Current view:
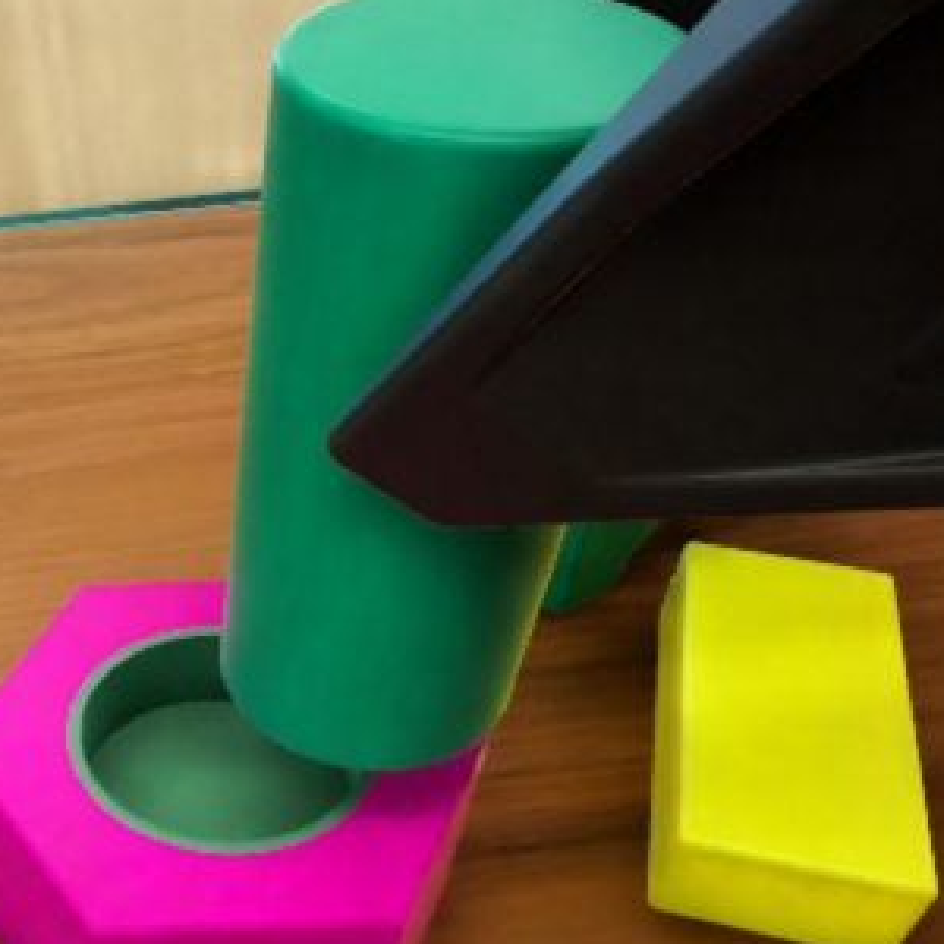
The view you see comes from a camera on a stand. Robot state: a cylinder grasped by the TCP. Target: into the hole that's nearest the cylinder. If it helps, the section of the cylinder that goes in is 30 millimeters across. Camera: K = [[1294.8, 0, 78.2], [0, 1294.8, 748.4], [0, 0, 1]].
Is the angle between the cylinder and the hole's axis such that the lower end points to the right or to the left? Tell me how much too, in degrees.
0°
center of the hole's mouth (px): (222,731)
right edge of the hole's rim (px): (366,749)
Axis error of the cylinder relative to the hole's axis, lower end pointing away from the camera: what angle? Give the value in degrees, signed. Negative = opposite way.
0
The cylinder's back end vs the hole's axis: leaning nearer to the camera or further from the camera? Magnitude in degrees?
0°
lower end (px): (362,668)
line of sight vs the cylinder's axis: 47°
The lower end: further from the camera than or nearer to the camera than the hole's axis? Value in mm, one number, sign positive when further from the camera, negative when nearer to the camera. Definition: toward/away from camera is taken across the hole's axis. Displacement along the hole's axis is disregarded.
0.0
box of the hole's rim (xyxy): [80, 635, 366, 841]
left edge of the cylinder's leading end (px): (220,652)
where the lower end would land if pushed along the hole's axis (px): (348,747)
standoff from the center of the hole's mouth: 12.2 mm
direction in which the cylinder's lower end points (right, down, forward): [0.03, 0.67, 0.74]
